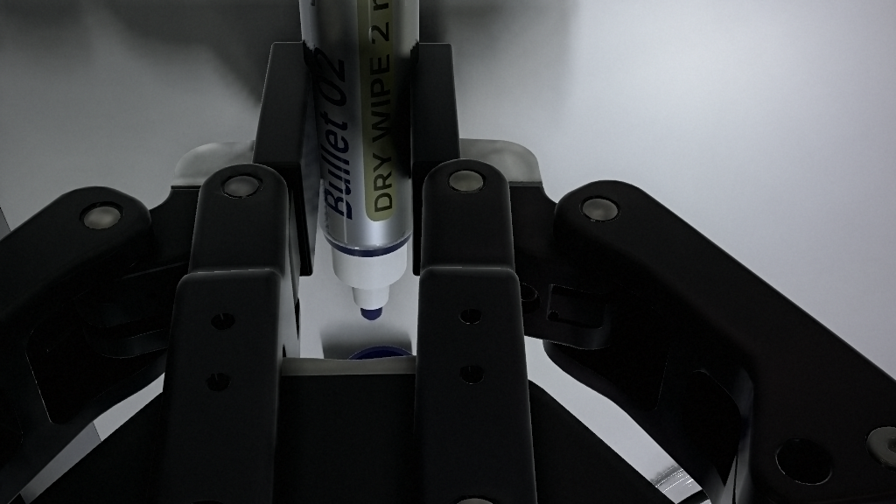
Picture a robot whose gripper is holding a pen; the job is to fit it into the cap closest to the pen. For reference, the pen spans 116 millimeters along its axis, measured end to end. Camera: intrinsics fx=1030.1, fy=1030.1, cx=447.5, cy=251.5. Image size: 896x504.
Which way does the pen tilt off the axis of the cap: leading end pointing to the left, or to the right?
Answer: left

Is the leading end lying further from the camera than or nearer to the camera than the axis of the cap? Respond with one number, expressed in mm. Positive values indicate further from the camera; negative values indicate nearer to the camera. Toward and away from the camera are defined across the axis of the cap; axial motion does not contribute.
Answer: -0.4

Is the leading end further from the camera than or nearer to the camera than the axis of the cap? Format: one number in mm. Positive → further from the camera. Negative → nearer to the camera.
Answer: -0.4
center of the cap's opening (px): (380, 376)
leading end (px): (372, 322)
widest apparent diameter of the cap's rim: 71 px
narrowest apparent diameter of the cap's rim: 53 px
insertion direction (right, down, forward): [0.05, 0.75, 0.66]
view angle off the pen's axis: 45°
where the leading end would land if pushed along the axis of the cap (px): (379, 377)
